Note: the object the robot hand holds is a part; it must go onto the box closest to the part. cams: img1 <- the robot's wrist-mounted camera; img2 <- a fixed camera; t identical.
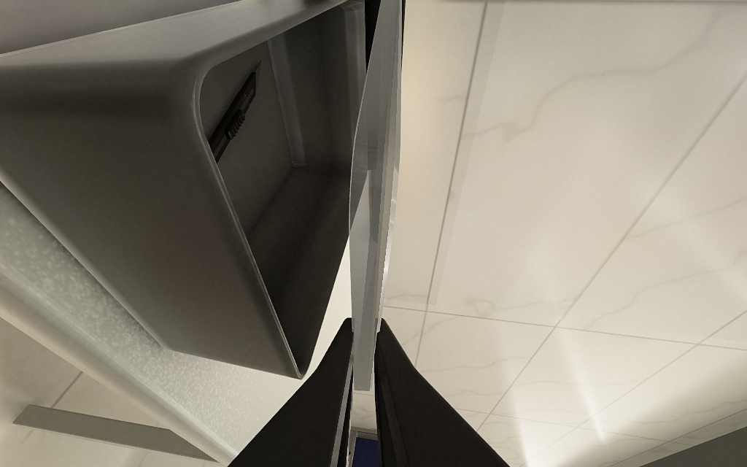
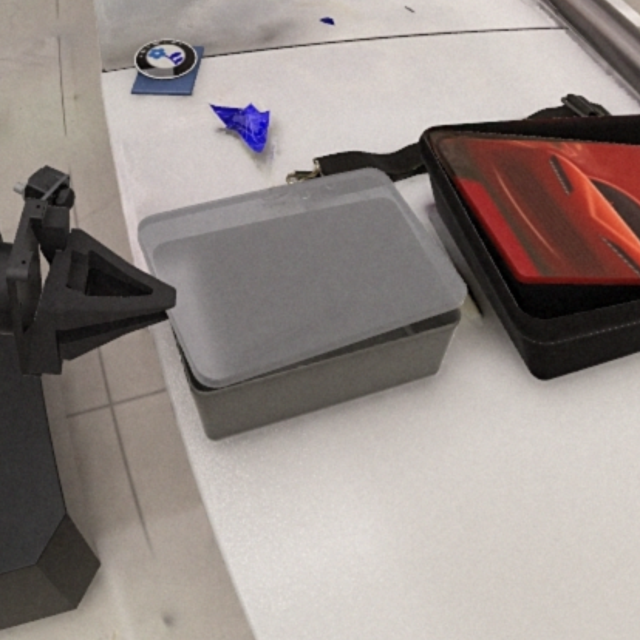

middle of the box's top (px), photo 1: x=338, y=158
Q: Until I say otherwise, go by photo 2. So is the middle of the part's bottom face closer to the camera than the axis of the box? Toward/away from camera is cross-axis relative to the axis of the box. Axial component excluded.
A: yes
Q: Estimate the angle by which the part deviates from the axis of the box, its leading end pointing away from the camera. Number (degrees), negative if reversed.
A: 1
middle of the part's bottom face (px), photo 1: x=372, y=163
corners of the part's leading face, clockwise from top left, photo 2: x=132, y=226, x=378, y=171, x=472, y=303, x=202, y=394
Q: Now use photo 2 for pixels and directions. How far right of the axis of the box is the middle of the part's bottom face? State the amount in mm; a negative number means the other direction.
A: -1.7
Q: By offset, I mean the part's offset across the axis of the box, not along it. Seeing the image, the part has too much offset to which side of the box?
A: The left
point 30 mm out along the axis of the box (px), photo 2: x=304, y=254
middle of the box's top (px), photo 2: x=302, y=282
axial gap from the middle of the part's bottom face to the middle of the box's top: 20.0 mm
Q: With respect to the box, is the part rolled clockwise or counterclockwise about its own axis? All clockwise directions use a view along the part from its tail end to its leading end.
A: counterclockwise
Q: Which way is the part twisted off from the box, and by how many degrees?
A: Counterclockwise, 7°
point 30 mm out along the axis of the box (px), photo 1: x=390, y=161
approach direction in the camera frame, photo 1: [-0.99, -0.09, 0.11]
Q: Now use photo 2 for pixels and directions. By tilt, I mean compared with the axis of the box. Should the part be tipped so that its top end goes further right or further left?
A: left
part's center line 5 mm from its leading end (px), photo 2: x=302, y=260
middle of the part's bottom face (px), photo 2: x=301, y=265
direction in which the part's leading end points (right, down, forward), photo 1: [-1.00, -0.07, 0.01]
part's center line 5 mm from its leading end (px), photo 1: x=381, y=164
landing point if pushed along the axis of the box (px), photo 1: x=337, y=160
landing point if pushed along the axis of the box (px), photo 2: x=300, y=284
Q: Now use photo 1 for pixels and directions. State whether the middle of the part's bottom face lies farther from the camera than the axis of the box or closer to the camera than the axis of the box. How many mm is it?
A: closer, 1.5 mm
